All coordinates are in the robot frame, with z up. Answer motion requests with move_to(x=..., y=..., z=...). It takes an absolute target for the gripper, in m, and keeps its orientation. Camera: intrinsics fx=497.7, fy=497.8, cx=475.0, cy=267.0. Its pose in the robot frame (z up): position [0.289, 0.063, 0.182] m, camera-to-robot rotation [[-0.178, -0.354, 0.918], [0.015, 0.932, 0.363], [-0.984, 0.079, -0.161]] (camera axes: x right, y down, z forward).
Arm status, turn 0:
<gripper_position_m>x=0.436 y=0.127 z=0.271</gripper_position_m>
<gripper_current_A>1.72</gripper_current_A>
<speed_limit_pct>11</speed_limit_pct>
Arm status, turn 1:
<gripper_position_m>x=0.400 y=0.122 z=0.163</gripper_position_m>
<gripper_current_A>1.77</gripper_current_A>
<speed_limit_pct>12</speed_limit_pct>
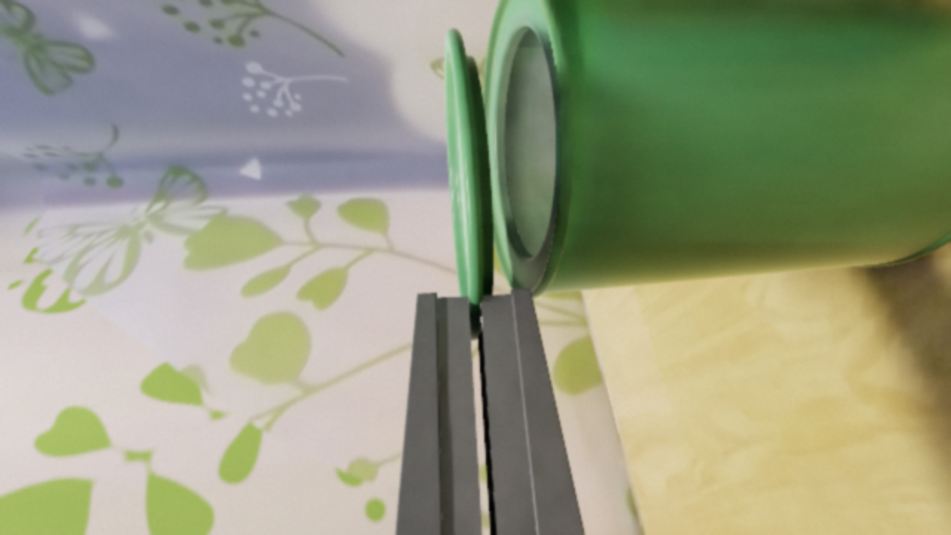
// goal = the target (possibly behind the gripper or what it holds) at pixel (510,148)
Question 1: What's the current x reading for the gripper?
0.400
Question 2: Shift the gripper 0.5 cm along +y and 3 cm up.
move_to(x=0.400, y=0.127, z=0.193)
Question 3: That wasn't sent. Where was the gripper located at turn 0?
x=0.436 y=0.127 z=0.271
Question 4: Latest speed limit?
12%
